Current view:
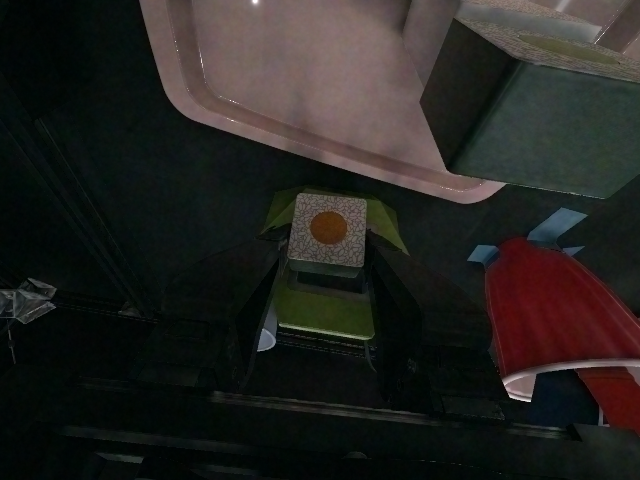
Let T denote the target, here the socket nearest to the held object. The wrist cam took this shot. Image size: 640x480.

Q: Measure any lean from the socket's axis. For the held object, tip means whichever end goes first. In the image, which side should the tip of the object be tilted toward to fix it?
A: Left

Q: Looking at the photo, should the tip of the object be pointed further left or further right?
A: It should be pointed further left.

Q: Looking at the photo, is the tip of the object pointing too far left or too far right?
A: It's pointing too far right.

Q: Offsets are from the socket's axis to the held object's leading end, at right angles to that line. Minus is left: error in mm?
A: -7 mm

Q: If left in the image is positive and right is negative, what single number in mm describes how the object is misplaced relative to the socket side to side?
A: +7 mm

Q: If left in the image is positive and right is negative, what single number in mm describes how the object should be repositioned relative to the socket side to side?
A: -7 mm

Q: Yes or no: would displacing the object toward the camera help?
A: Yes

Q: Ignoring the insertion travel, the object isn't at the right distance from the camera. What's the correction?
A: Bring it closer to the camera.

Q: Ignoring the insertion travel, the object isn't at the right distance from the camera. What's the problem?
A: It's too far from the camera.

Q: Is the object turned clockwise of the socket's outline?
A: No.
